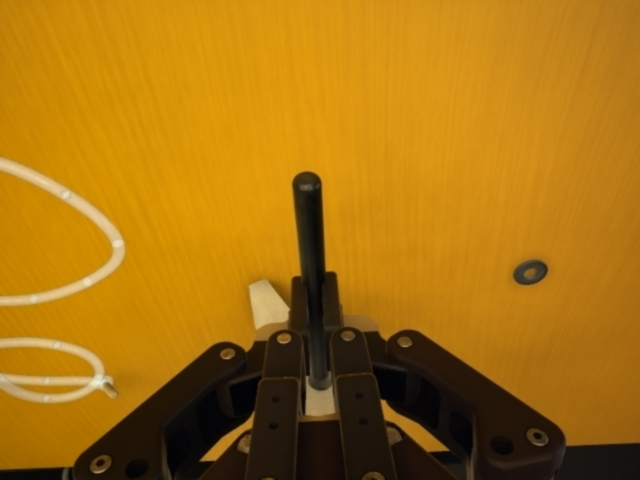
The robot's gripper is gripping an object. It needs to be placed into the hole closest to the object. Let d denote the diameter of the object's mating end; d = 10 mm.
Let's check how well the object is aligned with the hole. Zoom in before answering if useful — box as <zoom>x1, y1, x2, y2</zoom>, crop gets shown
<zoom>280, 320, 380, 420</zoom>
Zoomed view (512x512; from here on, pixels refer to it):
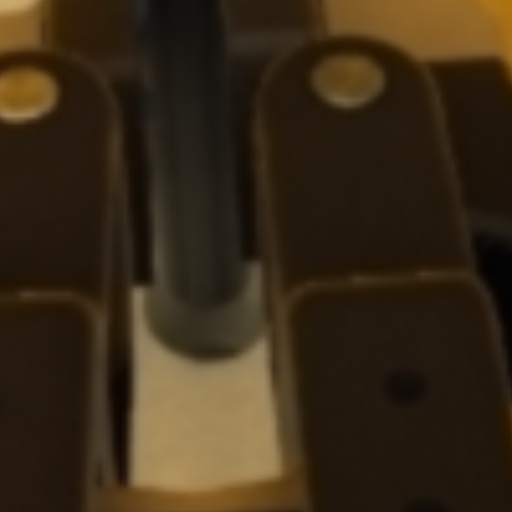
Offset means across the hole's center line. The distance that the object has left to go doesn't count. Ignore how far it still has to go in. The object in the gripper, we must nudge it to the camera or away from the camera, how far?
To the camera, 1.6 mm.
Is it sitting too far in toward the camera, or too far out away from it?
Too far out away from it
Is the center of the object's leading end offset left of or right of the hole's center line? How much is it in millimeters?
Left, 0.1 mm
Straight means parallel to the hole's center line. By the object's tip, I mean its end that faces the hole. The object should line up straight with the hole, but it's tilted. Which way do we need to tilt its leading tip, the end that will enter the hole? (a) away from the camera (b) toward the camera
b
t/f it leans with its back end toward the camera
true
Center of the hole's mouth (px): (209, 303)
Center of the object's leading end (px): (207, 276)
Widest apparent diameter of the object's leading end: 94 px
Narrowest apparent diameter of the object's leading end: 83 px
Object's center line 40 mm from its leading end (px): (190, 33)
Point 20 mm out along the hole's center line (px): (205, 178)
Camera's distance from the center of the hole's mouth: 26.4 cm
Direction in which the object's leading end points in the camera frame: [0.04, 0.71, 0.70]
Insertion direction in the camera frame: [0.02, 0.76, 0.65]
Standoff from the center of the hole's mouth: 2.2 mm
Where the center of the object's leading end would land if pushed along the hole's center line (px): (207, 289)
